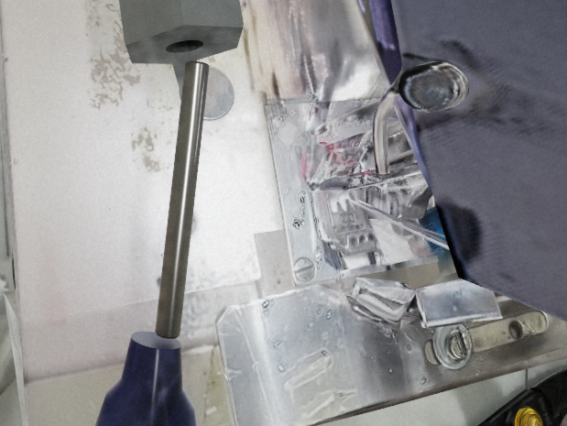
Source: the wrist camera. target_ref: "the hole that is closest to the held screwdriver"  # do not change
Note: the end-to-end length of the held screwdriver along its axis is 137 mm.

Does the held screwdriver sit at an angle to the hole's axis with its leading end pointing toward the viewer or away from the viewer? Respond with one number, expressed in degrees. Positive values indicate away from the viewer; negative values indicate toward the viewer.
-7
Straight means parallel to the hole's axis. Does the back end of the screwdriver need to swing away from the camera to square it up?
No
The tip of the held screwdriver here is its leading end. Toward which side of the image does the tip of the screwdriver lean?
Right
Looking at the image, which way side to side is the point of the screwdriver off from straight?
Right
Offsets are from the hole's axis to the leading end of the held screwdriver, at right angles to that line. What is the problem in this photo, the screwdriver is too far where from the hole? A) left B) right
B
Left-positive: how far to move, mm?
2 mm
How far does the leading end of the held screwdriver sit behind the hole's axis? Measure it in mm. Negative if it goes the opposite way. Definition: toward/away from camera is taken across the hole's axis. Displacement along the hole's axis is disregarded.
+3
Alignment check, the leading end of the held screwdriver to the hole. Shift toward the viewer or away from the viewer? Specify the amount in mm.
toward, 3 mm
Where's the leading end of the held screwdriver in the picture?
(197, 62)
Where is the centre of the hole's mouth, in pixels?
(184, 46)
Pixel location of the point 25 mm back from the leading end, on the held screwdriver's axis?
(184, 191)
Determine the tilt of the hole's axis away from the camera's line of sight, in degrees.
73°
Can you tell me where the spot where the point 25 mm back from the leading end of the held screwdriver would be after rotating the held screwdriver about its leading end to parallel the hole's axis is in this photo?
(218, 191)
